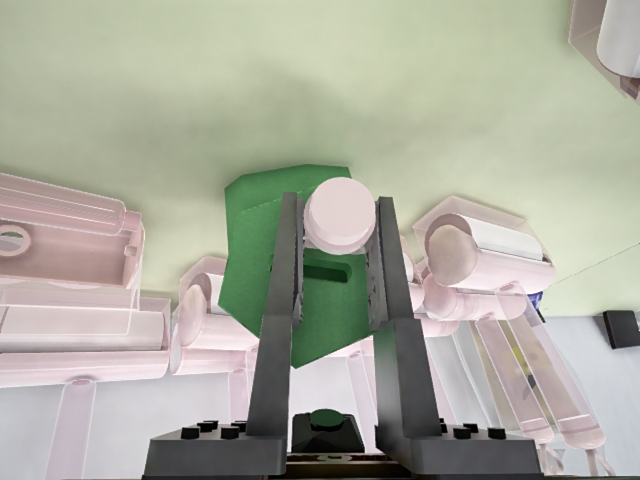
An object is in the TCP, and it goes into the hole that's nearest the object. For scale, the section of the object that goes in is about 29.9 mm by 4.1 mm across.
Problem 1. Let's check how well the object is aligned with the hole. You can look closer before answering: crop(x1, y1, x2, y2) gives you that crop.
crop(210, 140, 410, 340)
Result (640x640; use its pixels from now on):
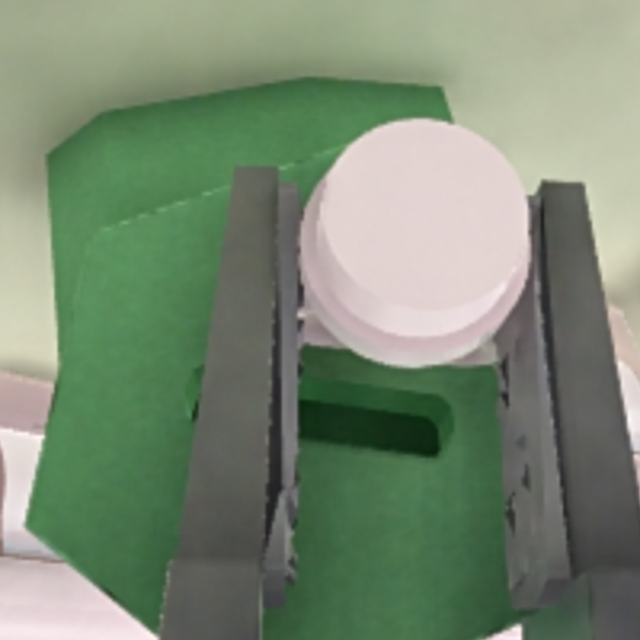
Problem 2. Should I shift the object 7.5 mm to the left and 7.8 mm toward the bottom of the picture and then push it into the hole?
Yes. It's already straight, so go ahead.
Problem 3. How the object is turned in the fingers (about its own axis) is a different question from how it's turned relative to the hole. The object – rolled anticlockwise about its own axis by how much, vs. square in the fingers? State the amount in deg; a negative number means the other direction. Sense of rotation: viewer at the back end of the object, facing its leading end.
-7
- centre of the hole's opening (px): (319, 409)
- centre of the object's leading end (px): (381, 344)
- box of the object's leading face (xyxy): [285, 319, 477, 368]
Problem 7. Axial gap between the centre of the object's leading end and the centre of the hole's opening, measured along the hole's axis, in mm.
Hard to tell when looking along the axis: probably 0 to 13 mm. A side view would settle it.
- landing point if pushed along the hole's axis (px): (379, 350)
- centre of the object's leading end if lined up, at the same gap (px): (320, 404)
